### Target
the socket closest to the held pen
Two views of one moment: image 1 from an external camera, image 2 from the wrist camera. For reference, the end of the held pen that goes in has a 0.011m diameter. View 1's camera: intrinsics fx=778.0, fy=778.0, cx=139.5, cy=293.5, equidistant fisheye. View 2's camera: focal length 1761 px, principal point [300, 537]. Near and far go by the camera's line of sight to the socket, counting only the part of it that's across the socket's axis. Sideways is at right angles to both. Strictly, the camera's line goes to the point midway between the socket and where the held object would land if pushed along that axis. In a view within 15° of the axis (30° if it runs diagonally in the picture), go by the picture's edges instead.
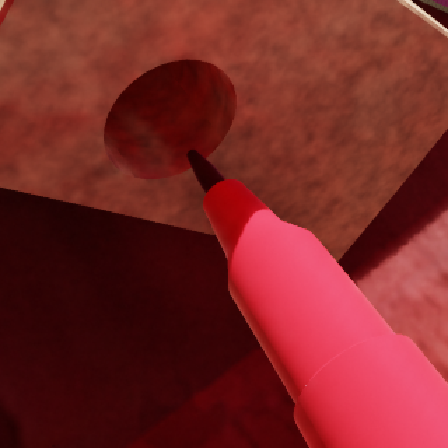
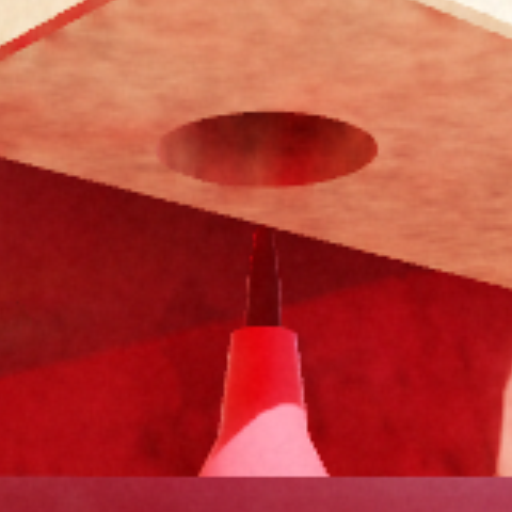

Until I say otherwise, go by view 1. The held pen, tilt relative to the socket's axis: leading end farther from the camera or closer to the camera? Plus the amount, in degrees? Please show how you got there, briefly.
If it were straight, the held pen would be seen about 46° from end-on
It's seen about 43° from end-on
Its back end leans 46 - 43 = 3° closer to the camera, so its leading end points farther from the camera
Final answer: Farther, 3 degrees
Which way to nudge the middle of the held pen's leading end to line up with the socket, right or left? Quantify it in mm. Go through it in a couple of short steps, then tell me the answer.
Leading end at [189, 151], socket at [171, 122]
Gap along the axis ≈ 5.1 mm
Pushed straight in, it lands at [169, 123]
Its miss has a component of 2.6 px left
Scale that way ≈ 9.49 px/mm
Offset = 2.6 / 9.49 = 0.3 mm
Final answer: Right, 0.3 mm
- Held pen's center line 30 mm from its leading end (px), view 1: [346, 370]
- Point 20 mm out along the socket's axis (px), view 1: [263, 249]
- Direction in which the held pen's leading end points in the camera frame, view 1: [-0.36, -0.67, 0.65]
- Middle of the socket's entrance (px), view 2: [266, 151]
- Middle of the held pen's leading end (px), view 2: [263, 223]
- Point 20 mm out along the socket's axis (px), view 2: [270, 438]
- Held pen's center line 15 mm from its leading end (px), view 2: [263, 436]
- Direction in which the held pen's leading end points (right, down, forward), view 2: [0.00, -0.98, 0.18]
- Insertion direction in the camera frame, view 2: [-0.01, -0.99, 0.12]
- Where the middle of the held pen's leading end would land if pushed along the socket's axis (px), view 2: [263, 152]
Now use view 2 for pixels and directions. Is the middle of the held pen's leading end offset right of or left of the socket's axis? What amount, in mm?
Left, 0.3 mm
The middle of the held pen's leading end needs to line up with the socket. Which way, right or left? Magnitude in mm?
Right, 0.3 mm
